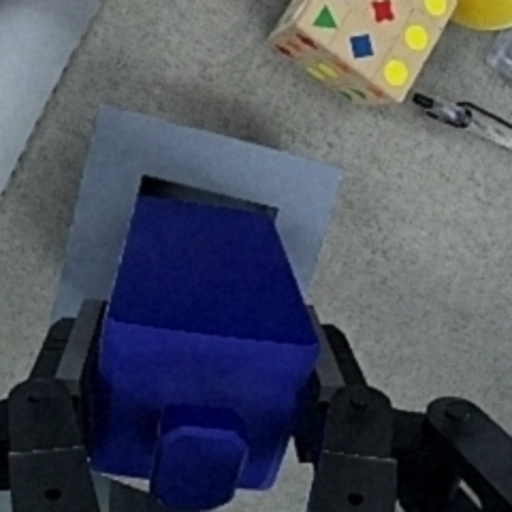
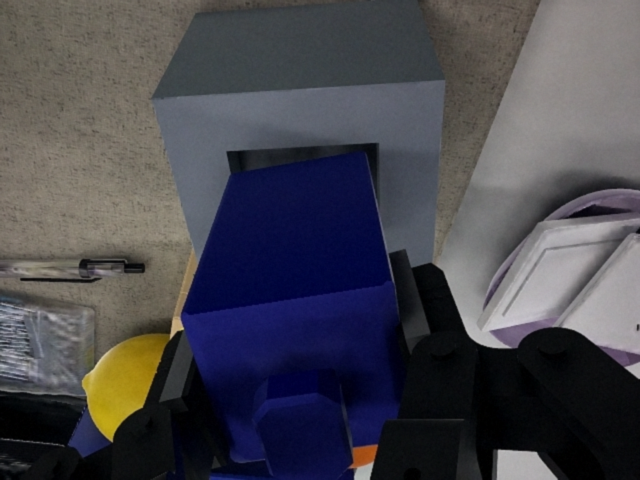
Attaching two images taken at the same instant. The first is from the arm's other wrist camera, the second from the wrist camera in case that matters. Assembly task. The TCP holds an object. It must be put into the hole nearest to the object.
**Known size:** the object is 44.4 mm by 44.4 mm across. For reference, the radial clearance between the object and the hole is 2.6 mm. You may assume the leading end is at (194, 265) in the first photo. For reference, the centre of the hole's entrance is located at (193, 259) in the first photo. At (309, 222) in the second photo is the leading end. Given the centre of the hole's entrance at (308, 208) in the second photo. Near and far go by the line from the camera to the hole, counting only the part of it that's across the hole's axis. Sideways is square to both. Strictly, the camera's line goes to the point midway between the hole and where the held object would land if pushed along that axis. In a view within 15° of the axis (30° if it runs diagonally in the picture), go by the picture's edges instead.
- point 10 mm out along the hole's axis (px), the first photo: (196, 266)
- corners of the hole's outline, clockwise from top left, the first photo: (142, 173), (279, 207), (241, 337), (108, 308)
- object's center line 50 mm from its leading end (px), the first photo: (195, 348)
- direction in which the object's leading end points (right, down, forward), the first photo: [0.03, -0.27, 0.96]
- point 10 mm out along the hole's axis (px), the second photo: (307, 226)
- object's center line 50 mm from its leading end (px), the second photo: (307, 308)
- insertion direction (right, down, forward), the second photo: [0.02, -0.64, 0.77]
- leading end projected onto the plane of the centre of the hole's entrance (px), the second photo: (310, 207)
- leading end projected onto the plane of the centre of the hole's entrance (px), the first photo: (192, 259)

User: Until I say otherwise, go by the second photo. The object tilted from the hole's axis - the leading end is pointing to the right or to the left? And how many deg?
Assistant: left, 1°

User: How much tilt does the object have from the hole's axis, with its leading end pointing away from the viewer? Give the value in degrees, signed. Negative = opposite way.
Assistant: 12

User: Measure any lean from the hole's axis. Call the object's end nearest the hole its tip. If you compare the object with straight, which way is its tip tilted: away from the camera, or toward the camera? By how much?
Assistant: Away from the camera, 12 degrees

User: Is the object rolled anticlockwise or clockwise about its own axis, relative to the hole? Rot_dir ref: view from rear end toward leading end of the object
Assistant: anticlockwise

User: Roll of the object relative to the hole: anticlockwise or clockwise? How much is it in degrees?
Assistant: anticlockwise, 6°

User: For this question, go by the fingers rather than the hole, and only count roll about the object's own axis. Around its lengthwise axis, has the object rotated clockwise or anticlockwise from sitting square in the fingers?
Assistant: clockwise
